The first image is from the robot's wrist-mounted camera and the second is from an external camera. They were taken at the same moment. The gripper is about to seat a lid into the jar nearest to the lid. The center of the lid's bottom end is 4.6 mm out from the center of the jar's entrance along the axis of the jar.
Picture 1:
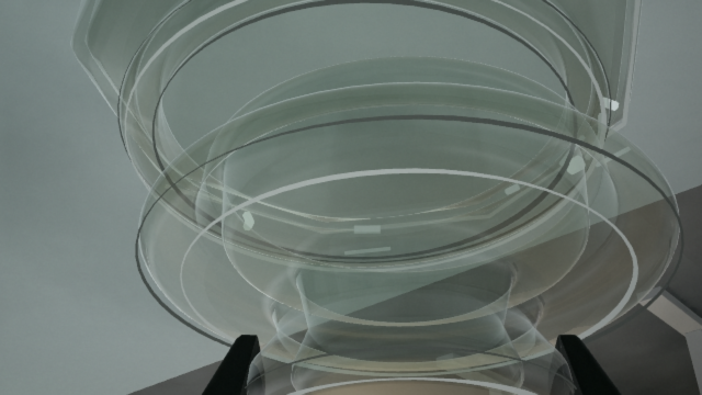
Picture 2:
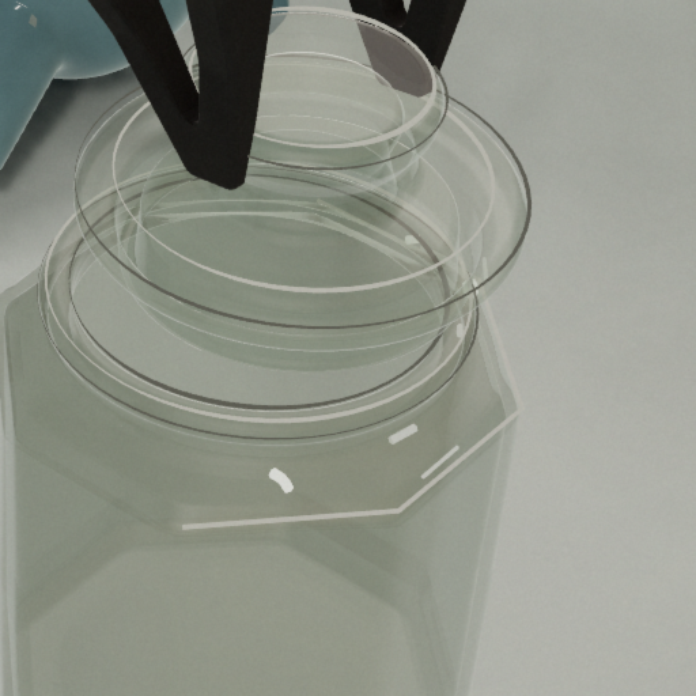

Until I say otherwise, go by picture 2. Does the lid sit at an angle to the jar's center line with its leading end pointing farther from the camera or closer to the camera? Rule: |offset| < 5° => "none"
none
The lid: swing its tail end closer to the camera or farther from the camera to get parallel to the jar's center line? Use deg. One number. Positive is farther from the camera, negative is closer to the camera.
1
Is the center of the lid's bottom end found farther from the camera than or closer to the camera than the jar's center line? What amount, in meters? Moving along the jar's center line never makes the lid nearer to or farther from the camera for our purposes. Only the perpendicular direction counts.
farther, 0.003 m
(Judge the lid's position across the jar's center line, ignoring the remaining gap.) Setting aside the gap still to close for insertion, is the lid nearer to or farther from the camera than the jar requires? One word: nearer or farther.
farther
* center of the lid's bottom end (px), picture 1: (401, 186)
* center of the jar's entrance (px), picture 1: (361, 158)
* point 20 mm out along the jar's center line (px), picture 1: (362, 245)
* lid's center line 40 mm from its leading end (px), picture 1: (406, 381)
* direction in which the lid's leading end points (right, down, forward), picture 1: [0.01, -0.84, 0.54]
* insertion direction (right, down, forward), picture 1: [0.00, -0.83, 0.55]
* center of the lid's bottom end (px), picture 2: (295, 261)
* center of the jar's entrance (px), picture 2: (257, 283)
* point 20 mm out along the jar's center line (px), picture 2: (263, 209)
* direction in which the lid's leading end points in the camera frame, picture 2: [-0.09, 0.76, 0.64]
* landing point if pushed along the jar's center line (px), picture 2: (294, 278)
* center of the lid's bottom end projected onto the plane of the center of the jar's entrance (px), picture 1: (400, 167)
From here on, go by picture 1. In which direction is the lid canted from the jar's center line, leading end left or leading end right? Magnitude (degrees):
right, 1°
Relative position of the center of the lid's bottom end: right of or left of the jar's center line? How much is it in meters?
right, 0.008 m
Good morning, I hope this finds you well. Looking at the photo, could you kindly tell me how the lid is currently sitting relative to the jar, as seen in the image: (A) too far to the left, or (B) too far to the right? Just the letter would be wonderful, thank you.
B
